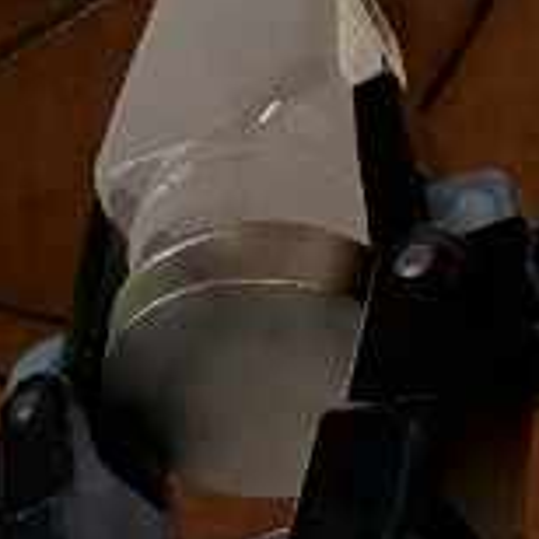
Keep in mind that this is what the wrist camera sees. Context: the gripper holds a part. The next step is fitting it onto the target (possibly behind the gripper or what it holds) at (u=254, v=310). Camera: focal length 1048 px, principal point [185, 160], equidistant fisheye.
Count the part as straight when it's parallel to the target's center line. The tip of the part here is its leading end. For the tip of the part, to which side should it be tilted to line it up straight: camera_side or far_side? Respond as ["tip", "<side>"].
["tip", "far_side"]
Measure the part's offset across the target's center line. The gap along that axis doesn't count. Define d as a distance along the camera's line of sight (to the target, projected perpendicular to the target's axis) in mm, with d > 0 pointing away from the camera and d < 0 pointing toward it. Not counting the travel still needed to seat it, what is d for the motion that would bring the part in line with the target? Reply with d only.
-2.8
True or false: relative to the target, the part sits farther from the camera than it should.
True
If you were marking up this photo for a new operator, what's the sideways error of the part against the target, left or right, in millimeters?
Right, 2.5 mm
